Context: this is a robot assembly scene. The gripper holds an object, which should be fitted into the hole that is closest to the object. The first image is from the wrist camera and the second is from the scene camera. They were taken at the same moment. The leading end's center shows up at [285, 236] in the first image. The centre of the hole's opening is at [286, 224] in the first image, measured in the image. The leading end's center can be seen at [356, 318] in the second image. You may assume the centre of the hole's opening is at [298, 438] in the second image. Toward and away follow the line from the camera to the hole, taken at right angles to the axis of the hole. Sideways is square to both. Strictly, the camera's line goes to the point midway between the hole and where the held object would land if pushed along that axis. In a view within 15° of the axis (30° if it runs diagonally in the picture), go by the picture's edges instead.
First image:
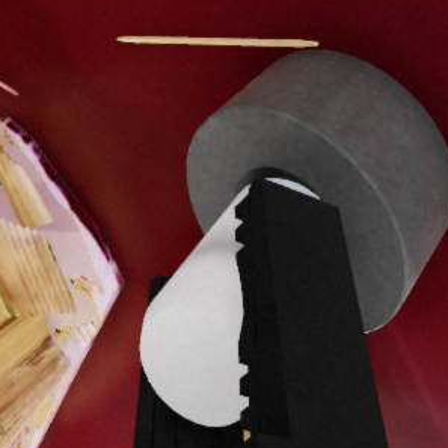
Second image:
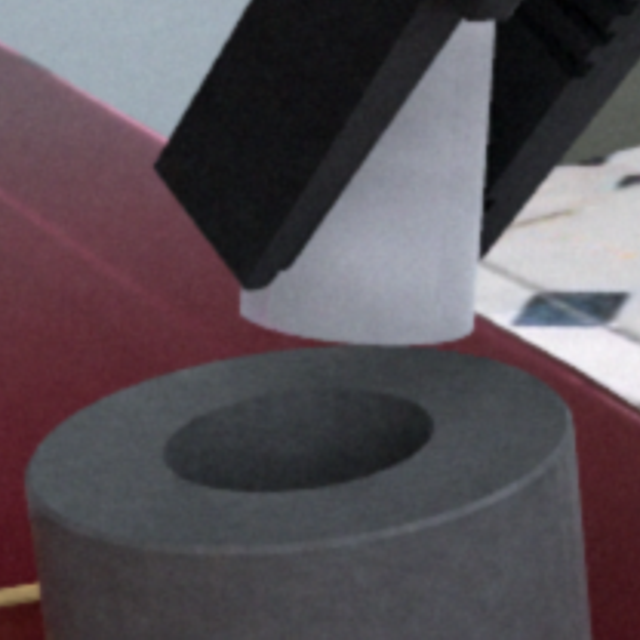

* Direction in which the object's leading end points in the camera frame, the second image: [-0.09, 0.98, 0.17]
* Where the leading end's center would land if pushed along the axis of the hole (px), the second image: [365, 406]
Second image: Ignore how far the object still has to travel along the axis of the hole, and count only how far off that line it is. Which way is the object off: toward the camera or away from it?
Away from the camera, 6.6 mm.
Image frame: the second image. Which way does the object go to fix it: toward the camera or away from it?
Toward the camera, 6.6 mm.
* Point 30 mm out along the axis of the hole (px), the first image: [188, 340]
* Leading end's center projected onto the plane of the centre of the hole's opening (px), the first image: [311, 205]
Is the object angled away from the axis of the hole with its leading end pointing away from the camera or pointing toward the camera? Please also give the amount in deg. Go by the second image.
Toward, 7°
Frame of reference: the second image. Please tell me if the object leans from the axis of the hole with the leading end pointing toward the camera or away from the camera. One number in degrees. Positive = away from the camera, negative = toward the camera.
-7
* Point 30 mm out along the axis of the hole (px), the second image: [265, 133]
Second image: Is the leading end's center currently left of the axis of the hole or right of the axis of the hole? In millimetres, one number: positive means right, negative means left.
6.7
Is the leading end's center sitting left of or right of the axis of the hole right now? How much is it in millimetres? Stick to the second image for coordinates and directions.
Right, 6.7 mm
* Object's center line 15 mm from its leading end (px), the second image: [369, 163]
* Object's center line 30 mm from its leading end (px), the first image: [202, 357]
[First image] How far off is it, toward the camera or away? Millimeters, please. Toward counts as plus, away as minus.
+9.3 mm
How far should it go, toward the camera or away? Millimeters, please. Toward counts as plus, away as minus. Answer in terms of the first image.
-9.3 mm
